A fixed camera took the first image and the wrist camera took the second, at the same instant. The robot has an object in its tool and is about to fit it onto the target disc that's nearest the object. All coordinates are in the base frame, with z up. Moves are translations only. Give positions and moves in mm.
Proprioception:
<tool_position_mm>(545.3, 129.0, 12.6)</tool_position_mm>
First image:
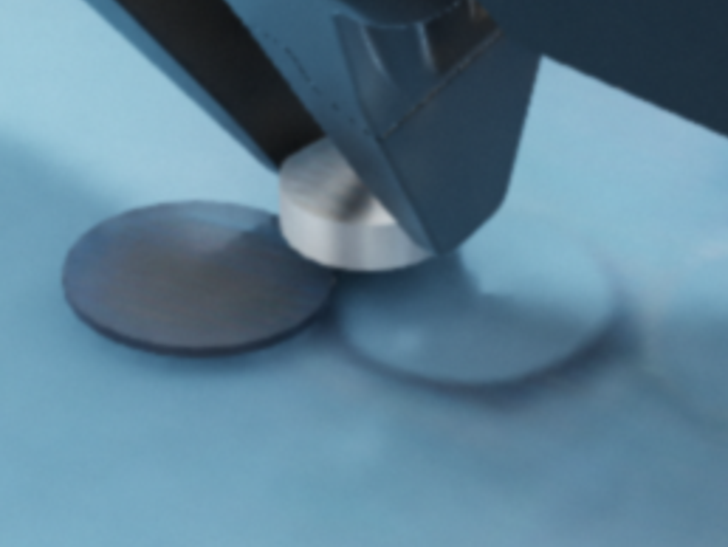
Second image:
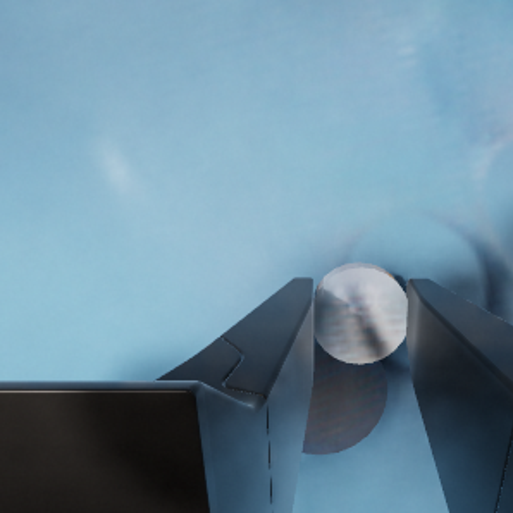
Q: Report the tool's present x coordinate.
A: 545.3

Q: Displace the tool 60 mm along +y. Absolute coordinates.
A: (545.3, 189.0, 12.6)
